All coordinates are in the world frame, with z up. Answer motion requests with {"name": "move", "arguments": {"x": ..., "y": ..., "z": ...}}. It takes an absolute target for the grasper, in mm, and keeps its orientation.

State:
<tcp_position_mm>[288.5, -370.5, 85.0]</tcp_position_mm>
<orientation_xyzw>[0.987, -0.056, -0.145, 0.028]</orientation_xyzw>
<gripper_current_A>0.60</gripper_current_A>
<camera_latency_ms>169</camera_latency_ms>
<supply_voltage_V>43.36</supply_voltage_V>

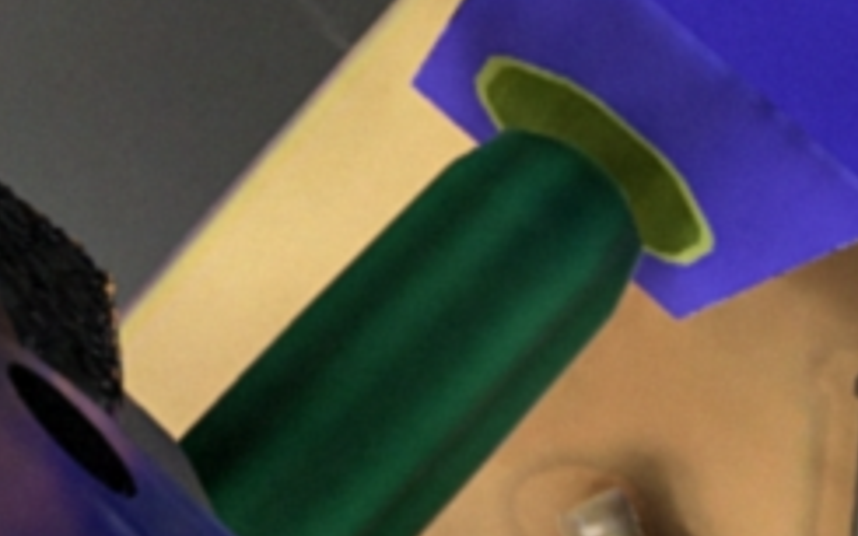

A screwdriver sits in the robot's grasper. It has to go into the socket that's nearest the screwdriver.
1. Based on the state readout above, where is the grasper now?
[288.5, -370.5, 85.0]
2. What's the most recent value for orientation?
[0.987, -0.056, -0.145, 0.028]
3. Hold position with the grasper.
{"name": "move", "arguments": {"x": 288.5, "y": -370.5, "z": 85.0}}
